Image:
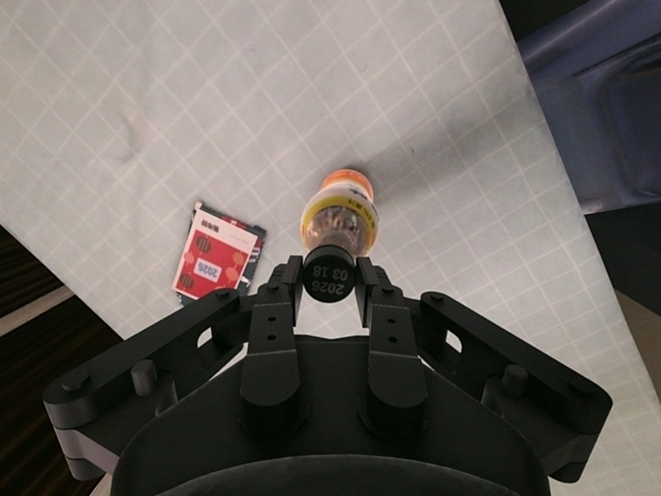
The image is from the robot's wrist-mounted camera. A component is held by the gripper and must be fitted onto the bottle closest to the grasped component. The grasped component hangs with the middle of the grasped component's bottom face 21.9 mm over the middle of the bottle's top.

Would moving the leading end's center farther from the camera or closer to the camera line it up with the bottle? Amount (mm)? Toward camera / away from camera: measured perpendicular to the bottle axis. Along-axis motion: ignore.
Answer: farther, 2 mm

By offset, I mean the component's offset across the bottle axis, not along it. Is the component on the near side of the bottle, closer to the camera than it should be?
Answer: Yes

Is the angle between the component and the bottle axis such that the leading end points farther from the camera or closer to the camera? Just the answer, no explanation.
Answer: farther
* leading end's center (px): (329, 268)
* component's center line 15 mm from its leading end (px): (329, 279)
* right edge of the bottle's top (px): (352, 260)
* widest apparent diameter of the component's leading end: 52 px
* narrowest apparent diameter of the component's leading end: 48 px
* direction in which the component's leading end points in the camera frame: [-0.01, -0.33, 0.94]
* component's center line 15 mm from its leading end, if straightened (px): (326, 280)
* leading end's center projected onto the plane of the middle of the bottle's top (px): (332, 253)
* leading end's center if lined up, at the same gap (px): (330, 271)
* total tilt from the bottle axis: 6 degrees
